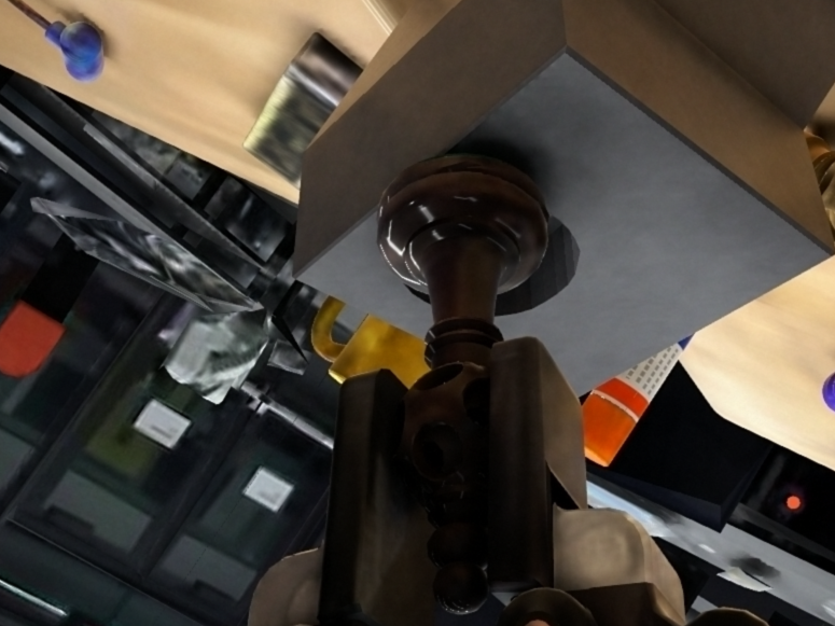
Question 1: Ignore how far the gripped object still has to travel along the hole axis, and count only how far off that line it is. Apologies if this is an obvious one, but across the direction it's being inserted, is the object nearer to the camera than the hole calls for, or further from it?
nearer
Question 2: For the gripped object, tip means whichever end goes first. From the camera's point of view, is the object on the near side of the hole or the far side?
The near side.
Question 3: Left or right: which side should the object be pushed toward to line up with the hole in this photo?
right
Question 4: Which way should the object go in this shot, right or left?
It should go right.
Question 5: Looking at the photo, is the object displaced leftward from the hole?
Yes
